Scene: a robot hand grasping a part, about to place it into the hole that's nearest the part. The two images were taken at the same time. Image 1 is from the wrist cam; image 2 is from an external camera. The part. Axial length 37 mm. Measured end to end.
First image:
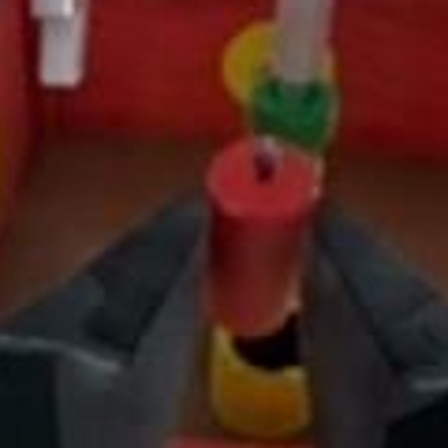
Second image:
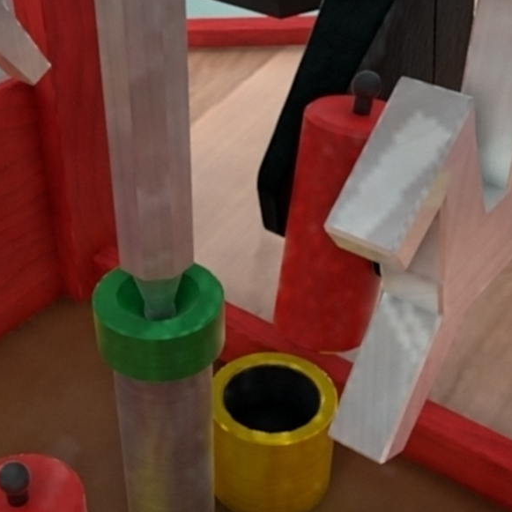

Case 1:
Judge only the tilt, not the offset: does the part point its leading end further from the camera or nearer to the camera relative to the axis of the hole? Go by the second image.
Nearer
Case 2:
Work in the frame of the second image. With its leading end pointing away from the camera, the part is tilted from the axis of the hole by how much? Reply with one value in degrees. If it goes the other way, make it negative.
-9
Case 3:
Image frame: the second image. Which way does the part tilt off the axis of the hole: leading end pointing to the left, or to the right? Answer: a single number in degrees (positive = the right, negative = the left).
-5
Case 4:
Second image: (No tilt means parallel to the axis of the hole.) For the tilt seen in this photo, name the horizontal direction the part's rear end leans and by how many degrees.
Right, 5°
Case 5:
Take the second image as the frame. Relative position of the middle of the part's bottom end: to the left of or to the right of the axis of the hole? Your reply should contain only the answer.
Right
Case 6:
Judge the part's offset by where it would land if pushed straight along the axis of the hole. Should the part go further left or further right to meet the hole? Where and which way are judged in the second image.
left
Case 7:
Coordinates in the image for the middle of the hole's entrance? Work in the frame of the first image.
x=272, y=336
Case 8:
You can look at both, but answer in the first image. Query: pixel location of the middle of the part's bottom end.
x=247, y=300
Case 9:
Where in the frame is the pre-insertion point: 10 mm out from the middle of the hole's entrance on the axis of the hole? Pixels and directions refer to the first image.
x=278, y=300
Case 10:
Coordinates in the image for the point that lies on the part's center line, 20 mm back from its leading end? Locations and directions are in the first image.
x=256, y=229
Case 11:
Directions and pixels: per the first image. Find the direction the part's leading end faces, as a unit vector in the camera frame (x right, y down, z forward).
[-0.04, 0.61, 0.79]
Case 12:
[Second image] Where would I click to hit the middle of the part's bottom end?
x=320, y=328
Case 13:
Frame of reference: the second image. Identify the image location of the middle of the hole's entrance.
x=272, y=395
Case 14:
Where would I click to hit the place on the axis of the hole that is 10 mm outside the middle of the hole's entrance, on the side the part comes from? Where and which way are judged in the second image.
x=274, y=346
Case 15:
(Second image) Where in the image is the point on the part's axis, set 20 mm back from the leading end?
x=344, y=201
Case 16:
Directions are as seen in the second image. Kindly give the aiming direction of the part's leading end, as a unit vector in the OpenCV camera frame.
[-0.09, 0.83, 0.55]
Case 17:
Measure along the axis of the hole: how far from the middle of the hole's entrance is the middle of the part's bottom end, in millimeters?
13.8 mm
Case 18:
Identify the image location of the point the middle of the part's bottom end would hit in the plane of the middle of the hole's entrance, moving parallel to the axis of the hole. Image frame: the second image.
x=314, y=397
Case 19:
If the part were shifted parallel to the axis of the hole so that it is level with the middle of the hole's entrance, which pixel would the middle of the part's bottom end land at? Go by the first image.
x=241, y=351
